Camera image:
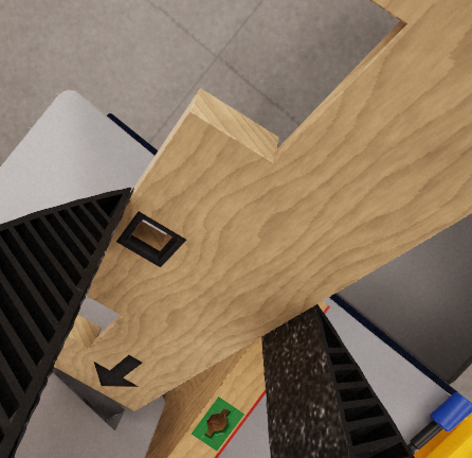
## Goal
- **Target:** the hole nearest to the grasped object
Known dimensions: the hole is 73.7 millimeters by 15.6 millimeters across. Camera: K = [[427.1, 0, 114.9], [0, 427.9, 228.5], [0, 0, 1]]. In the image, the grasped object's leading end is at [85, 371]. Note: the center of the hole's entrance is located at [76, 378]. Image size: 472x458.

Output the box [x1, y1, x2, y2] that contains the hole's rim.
[24, 328, 125, 431]
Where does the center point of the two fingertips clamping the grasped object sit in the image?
[203, 251]
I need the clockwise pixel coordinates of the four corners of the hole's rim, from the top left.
[38, 328], [125, 410], [115, 431], [24, 345]
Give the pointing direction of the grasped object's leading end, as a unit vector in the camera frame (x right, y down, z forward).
[-0.39, 0.56, 0.73]
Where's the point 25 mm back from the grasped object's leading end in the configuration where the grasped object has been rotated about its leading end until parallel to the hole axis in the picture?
[109, 354]
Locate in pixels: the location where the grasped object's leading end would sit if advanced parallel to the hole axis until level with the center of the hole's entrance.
[75, 378]
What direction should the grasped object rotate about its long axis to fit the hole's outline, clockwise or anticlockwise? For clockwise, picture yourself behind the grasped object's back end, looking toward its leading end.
clockwise
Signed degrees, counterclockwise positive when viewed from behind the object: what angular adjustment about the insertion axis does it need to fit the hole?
-11
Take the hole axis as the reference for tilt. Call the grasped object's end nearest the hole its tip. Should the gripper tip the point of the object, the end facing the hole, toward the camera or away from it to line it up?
Toward the camera
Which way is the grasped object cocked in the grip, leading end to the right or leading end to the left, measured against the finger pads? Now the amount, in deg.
0°
